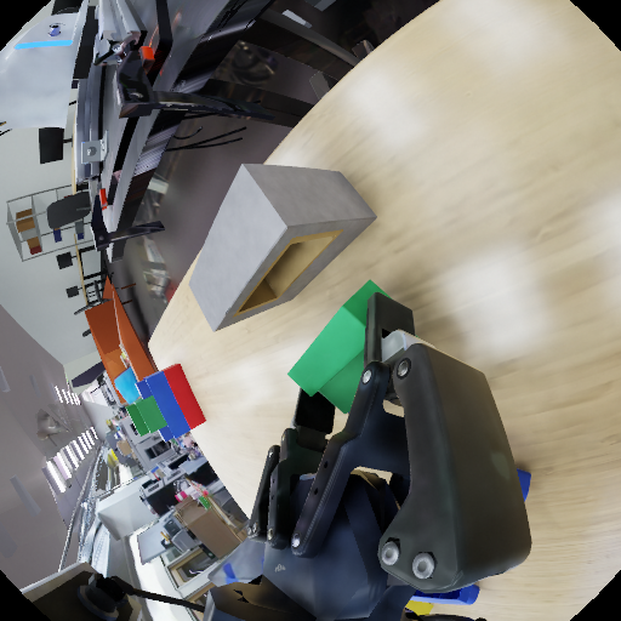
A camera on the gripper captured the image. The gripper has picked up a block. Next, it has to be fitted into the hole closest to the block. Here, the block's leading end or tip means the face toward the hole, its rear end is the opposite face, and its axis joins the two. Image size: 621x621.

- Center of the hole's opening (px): (282, 276)
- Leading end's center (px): (325, 330)
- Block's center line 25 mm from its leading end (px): (361, 362)
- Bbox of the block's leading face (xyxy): [286, 278, 370, 374]
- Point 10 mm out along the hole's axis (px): (292, 291)
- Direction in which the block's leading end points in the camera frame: [-0.73, -0.66, 0.14]
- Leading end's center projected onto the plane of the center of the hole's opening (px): (287, 272)
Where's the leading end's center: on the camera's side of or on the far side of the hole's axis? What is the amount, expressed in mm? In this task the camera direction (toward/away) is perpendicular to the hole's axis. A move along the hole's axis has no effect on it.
Unclear from this view: probably between 11.0 mm to the camera's side and 0.0 mm. I'd look again from closer, or from another side.
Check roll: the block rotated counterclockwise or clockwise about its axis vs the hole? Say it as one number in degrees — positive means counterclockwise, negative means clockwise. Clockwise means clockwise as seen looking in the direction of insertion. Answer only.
+0.2
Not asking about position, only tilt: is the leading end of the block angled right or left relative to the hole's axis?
Left
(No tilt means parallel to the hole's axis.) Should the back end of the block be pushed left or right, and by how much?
Left, 14.9°
